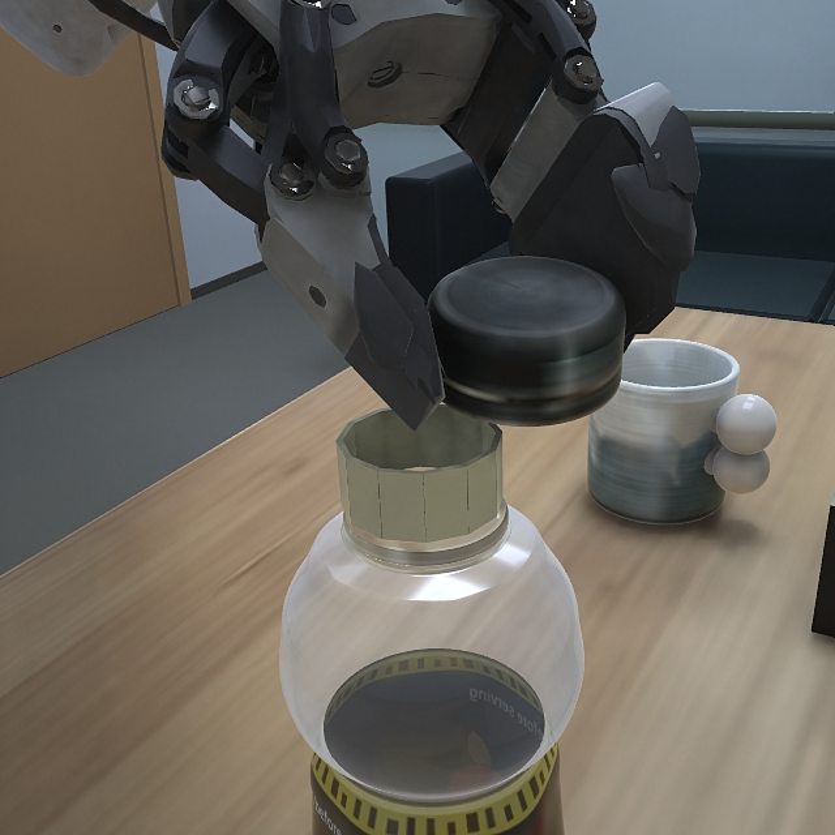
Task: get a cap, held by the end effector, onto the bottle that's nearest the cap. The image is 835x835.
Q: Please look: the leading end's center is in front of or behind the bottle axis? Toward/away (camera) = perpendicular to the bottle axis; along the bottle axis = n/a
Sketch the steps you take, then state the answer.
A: Leading end at (523, 373), bottle at (419, 435)
Gap along the axis ≈ 10.7 mm
Pushed straight on, it lands at (522, 419)
Its miss has a component of 14.6 px away from the viewer
Scale that way ≈ 1.93 px/mm
Offset = 14.6 / 1.93 = 7.6 mm
Final answer: Behind
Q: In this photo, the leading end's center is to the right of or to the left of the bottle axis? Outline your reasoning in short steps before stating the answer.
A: Leading end at (523, 373), bottle at (419, 435)
Gap along the axis ≈ 10.7 mm
Pushed straight on, it lands at (522, 419)
Its miss has a component of 103.7 px to the right
Scale that way ≈ 4.61 px/mm
Offset = 103.7 / 4.61 = 22.5 mm
Final answer: Right
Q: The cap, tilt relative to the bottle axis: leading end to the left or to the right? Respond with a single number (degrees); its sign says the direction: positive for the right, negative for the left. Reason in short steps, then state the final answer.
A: Leading end at (523, 373)
10 mm back along its center line: (524, 333)
If it were straight, that would be at (523, 329)
The difference has a component of 0.6 px to the right
At about 4.77 px/mm, that's 0.6 / 4.77 = 0.1 mm
Its top leans asin(0.1 / 10) = 1° that way, so its leading end points to the left
Final answer: -1
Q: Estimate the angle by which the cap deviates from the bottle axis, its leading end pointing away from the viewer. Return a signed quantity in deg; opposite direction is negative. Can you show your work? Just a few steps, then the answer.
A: Leading end at (523, 373)
10 mm back along its center line: (524, 333)
If it were straight, that would be at (523, 329)
The difference has a component of 2.7 px toward the viewer
At about 1.58 px/mm, that's 2.7 / 1.58 = 1.7 mm
Its top leans asin(1.7 / 10) = 10° that way, so its leading end points away from the viewer
Final answer: 10
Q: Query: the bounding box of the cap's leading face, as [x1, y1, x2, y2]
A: [427, 327, 620, 428]
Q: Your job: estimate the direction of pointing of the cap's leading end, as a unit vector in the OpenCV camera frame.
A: [0.04, 0.83, 0.56]
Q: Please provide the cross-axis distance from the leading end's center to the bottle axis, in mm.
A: 23.7 mm
